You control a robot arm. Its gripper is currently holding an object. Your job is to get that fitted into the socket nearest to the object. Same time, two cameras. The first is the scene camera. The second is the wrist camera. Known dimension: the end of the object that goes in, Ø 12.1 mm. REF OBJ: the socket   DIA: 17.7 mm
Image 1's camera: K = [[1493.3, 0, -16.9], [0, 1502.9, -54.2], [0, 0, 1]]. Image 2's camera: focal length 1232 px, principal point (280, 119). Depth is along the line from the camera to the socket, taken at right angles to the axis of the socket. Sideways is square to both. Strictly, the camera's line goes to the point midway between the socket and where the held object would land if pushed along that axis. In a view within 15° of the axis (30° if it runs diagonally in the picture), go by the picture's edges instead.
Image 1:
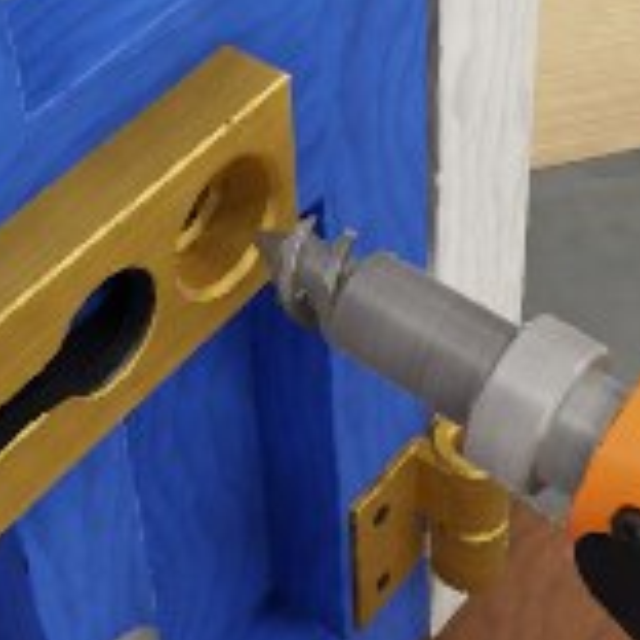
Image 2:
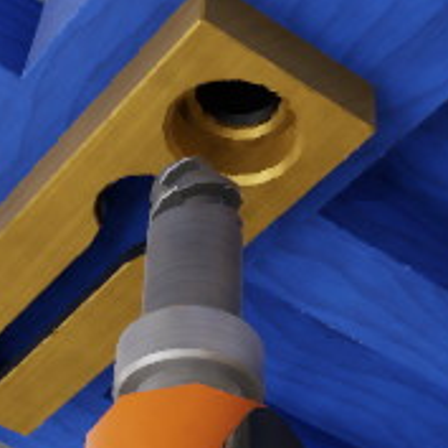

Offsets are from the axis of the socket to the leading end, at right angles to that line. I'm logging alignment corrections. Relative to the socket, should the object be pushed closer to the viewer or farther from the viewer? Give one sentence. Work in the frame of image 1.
It should be pushed farther from the viewer.

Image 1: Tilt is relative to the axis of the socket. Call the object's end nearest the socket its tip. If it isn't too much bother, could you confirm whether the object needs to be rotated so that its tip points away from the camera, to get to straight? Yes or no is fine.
Yes

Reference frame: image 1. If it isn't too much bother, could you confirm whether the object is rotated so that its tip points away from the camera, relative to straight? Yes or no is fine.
No
